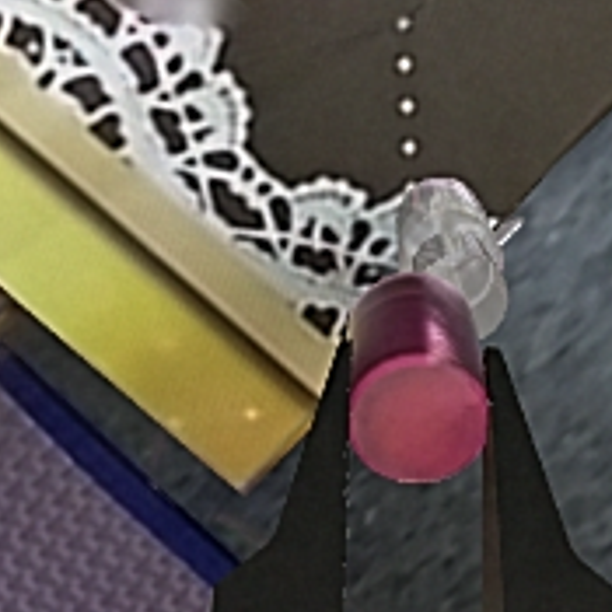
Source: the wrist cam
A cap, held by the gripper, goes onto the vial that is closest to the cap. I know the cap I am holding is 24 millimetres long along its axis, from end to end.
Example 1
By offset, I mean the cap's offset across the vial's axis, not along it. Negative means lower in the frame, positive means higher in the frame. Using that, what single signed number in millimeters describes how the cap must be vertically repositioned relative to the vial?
+3.1 mm
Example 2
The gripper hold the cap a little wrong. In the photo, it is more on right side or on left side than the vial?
Left side
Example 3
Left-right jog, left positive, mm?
-6.8 mm
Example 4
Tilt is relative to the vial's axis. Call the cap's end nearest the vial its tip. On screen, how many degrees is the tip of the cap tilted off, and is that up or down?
13°, up
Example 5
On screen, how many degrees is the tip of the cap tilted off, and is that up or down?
13°, up
